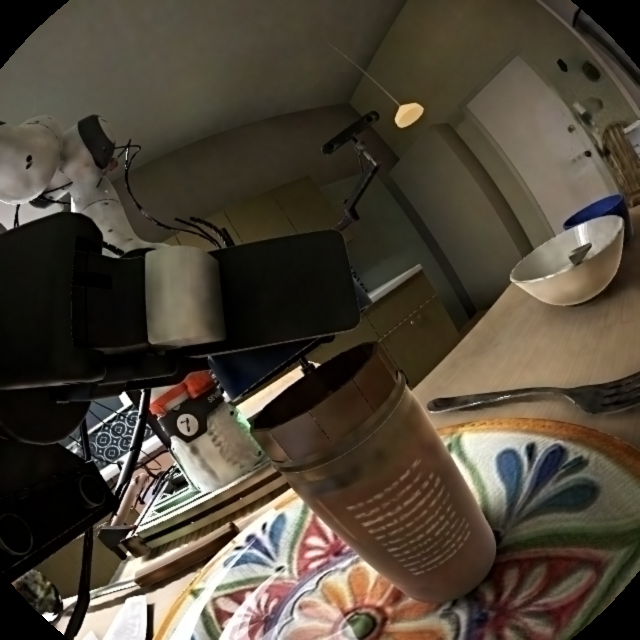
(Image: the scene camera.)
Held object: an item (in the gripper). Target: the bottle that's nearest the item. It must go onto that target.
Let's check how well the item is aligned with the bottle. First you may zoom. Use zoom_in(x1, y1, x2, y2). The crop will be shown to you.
zoom_in(240, 270, 500, 530)
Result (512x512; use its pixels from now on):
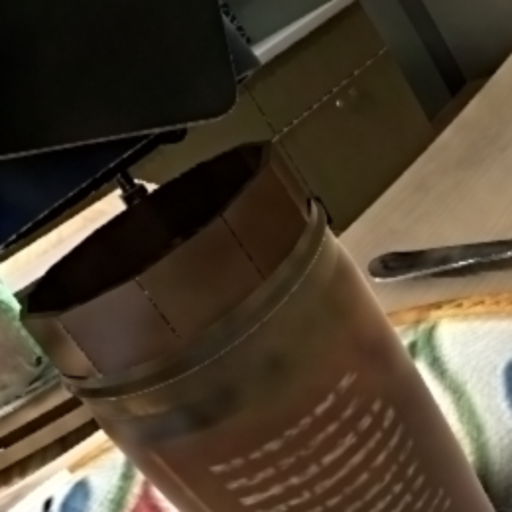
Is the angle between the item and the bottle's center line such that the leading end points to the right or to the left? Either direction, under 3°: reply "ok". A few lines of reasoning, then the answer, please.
Leading end at (125, 165)
10 mm back along its center line: (87, 111)
If it were straight, that would be at (89, 109)
The difference has a component of 2.2 px to the left
At about 6.56 px/mm, that's 2.2 / 6.56 = 0.3 mm
Its upper end leans asin(0.3 / 10) = 2° that way, so its leading end points to the right
=> ok
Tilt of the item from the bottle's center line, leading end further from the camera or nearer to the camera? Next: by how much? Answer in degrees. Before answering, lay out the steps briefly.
If it were straight, the item would be seen about 85° from end-on
It's seen about 92° from end-on
Its upper end leans 92 - 85 = 7° further from the camera, so its leading end points nearer to the camera
=> nearer, 7°
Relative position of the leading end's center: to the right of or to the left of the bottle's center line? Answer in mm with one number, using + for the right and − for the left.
2.9
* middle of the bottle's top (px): (141, 223)
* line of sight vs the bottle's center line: 79°
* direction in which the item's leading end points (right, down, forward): [0.58, 0.81, -0.10]
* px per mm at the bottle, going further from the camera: 1.3
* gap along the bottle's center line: 8.0 mm
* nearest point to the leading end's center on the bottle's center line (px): (110, 177)
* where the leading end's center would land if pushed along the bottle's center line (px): (154, 208)
